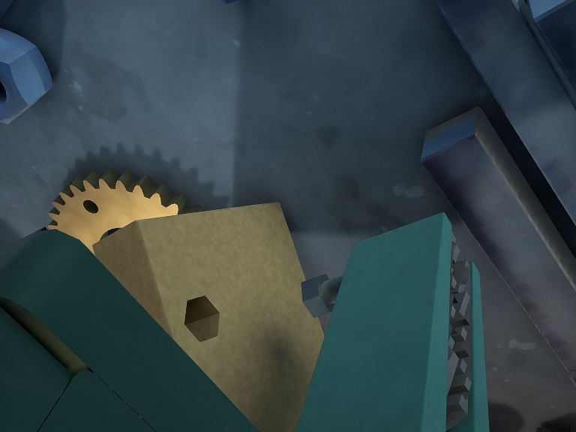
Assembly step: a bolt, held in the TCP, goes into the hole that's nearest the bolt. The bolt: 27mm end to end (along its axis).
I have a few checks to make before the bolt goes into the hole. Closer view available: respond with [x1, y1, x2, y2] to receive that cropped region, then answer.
[120, 202, 350, 432]
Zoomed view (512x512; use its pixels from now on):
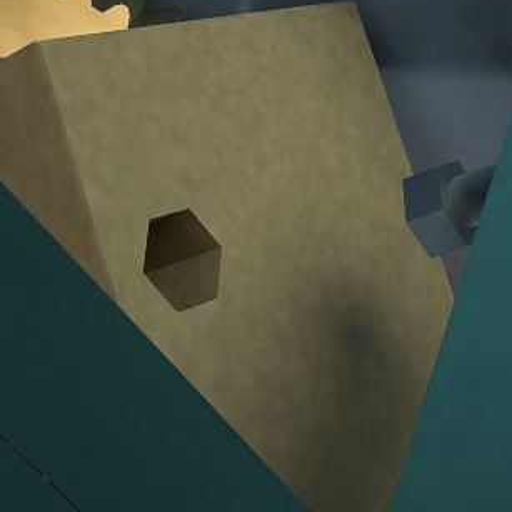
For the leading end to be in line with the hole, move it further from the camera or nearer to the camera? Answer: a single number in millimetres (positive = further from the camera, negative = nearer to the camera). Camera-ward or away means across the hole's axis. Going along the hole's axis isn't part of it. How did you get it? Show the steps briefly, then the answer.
Leading end at (426, 215), hole at (183, 259)
Gap along the axis ≈ 27.4 mm
Pushed straight in, it lands at (271, 265)
Its miss has a component of 82.7 px further from the camera
Scale that way ≈ 5.83 px/mm
Offset = 82.7 / 5.83 = 14.2 mm
Final answer: -14.2
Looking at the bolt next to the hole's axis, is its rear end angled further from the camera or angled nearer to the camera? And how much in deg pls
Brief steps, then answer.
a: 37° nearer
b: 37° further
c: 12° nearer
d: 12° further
If it were straight, the bolt would be seen about 51° from end-on
It's seen about 63° from end-on
Its rear end leans 63 - 51 = 12° further from the camera, so its leading end points nearer to the camera
Final answer: d
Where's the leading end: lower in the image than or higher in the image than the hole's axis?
Lower
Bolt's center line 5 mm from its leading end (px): (462, 202)
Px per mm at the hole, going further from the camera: 6.2
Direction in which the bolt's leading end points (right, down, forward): [-0.82, 0.37, 0.44]
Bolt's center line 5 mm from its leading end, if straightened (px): (458, 204)
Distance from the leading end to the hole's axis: 14.8 mm
